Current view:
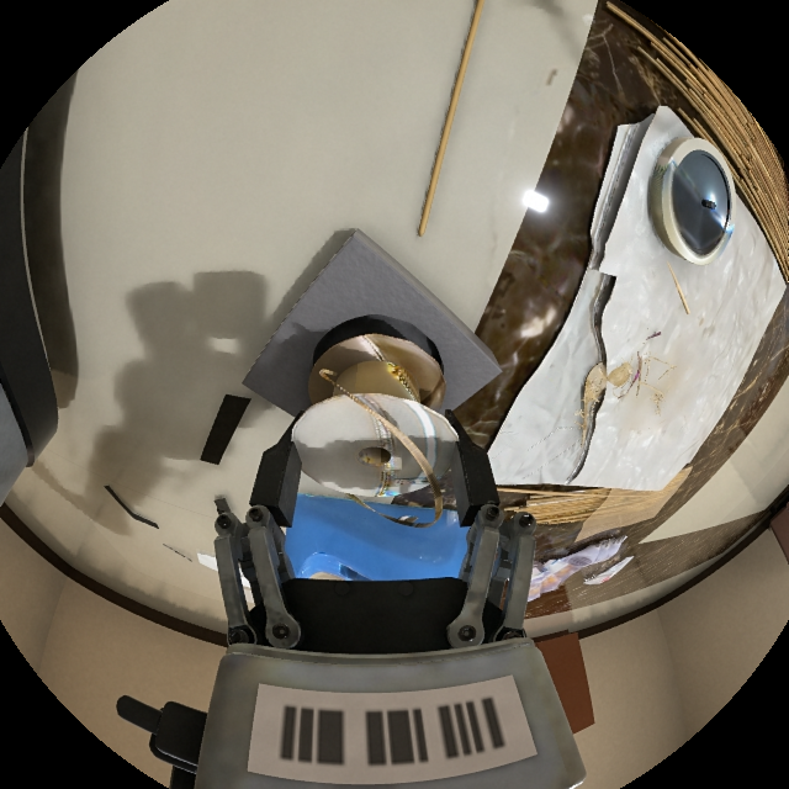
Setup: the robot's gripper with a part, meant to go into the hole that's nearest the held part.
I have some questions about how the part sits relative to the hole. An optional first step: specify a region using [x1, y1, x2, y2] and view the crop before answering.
[170, 200, 520, 550]
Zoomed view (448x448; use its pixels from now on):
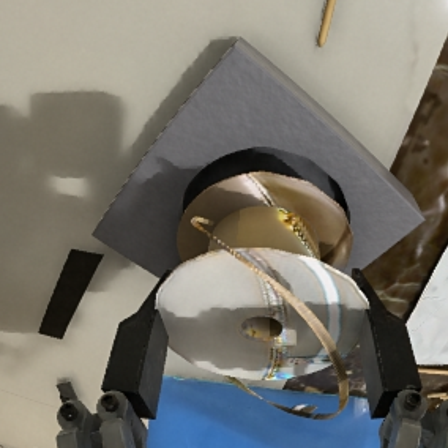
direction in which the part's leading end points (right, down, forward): [-0.02, -0.68, 0.74]
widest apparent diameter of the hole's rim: 173 px
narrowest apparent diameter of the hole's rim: 142 px
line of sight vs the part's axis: 42°
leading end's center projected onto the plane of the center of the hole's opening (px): [265, 228]
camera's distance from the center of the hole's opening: 18.5 cm
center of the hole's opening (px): [264, 227]
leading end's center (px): [264, 247]

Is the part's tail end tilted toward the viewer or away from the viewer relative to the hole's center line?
away
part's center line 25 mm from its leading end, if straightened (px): [263, 287]
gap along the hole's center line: 14.7 mm

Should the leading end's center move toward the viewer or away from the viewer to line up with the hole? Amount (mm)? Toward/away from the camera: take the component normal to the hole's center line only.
0.4 mm toward
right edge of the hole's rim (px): [350, 231]
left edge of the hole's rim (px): [178, 224]
